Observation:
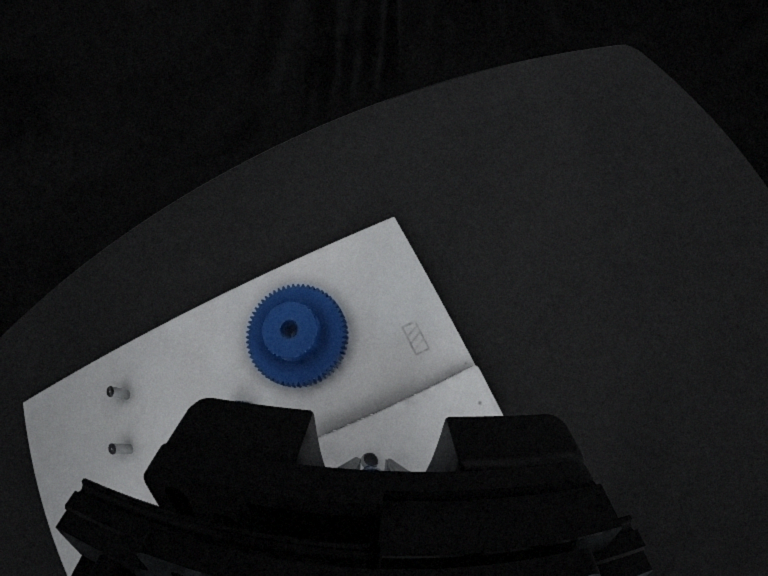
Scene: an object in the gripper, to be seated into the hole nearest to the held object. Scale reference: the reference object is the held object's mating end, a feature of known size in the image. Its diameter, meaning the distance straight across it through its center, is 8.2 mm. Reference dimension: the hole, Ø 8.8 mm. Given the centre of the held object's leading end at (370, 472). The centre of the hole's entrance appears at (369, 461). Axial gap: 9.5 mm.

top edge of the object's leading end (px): (370, 464)
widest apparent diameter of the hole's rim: 17 px
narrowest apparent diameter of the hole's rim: 16 px
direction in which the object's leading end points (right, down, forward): [-0.06, 0.36, 0.93]
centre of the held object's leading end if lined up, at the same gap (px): (367, 463)
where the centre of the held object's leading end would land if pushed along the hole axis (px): (371, 470)
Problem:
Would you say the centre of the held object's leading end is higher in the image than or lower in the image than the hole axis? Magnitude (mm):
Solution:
lower, 4.9 mm
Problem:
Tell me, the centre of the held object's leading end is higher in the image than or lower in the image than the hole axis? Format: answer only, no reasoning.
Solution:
lower
